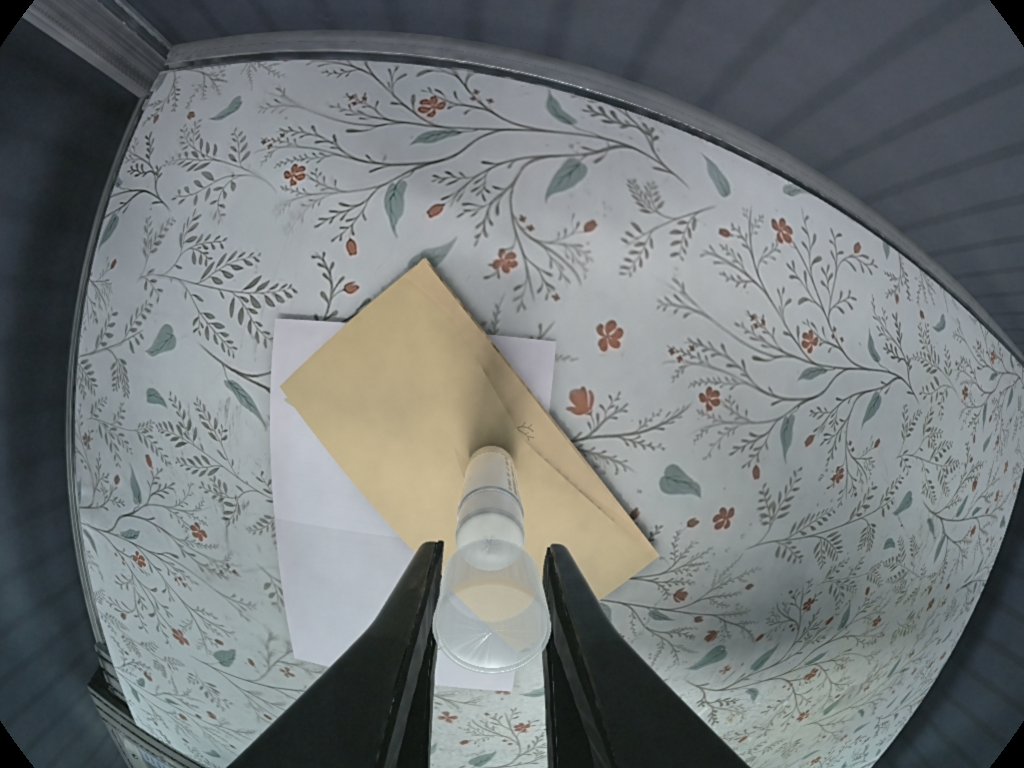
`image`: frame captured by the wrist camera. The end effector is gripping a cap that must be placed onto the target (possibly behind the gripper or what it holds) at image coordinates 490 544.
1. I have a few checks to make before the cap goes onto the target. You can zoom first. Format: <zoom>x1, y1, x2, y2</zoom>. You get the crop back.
<zoom>370, 460, 590, 680</zoom>
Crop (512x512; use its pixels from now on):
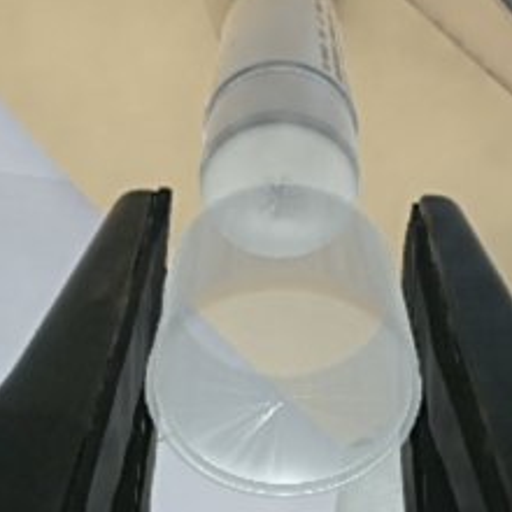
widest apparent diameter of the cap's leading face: 228 px
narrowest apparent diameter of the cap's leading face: 197 px
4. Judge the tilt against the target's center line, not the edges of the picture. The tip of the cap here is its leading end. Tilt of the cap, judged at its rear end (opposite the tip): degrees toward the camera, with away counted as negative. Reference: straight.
5.6°
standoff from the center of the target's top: 27.3 mm
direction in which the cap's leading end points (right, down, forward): [-0.05, 0.02, 1.00]
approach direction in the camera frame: [-0.04, -0.08, 1.00]
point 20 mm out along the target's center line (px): [279, 268]
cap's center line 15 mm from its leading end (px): [283, 347]
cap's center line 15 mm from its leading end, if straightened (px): [282, 359]
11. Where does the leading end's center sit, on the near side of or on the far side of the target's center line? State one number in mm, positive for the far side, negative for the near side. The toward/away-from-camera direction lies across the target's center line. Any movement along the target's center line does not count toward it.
-2.1
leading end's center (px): [282, 284]
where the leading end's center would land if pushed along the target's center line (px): [282, 184]
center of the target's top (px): [279, 197]
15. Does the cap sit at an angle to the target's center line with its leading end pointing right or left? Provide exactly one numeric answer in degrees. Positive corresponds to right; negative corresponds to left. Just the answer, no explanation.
-0.2
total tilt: 5.6 degrees
